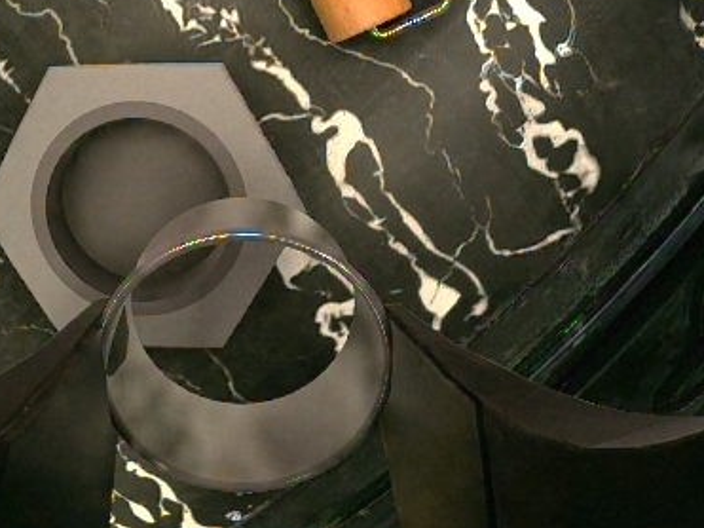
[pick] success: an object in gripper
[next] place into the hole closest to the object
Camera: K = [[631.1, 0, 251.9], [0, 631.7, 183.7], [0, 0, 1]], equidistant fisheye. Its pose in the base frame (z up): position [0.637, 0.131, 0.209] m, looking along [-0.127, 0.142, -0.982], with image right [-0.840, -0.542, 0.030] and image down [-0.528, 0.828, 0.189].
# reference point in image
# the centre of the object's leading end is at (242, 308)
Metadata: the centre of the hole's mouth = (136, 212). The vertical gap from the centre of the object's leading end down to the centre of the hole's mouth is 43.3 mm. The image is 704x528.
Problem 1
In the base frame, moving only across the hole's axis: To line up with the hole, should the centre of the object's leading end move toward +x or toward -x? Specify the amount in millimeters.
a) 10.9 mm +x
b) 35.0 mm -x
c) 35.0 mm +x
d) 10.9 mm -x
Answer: c
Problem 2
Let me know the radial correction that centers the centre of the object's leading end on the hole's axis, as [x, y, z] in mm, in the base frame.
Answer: [35.0, 5.5, 0.0]
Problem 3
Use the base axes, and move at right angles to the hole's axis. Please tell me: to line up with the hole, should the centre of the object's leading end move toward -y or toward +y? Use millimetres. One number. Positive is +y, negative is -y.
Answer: +5.5
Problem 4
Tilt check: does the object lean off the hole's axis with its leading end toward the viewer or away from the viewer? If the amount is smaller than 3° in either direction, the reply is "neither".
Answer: neither
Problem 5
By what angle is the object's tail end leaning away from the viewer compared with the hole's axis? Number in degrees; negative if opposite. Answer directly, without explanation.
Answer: +1
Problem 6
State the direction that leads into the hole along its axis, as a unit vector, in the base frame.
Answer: [0.00, 0.00, -1.00]
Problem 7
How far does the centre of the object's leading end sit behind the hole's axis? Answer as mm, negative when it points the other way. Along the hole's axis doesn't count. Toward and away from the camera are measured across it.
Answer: +5.4
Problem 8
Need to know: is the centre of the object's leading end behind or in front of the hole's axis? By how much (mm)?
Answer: 5.4 mm behind
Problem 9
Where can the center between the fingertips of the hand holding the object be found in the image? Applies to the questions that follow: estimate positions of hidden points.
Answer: (241, 294)
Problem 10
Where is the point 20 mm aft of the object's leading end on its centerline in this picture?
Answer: (243, 344)
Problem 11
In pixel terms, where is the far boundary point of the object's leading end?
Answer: (215, 402)
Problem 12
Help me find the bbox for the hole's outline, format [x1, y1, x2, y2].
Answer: [45, 117, 231, 301]
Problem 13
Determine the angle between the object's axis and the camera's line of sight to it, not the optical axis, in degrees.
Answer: 23
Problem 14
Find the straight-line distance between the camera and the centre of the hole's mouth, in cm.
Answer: 19.8 cm
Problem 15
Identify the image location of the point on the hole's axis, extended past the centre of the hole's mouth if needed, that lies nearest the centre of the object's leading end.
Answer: (110, 253)
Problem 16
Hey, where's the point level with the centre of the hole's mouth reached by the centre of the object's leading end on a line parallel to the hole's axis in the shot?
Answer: (240, 256)
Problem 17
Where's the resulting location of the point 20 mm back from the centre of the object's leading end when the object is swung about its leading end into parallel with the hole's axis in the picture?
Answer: (244, 342)
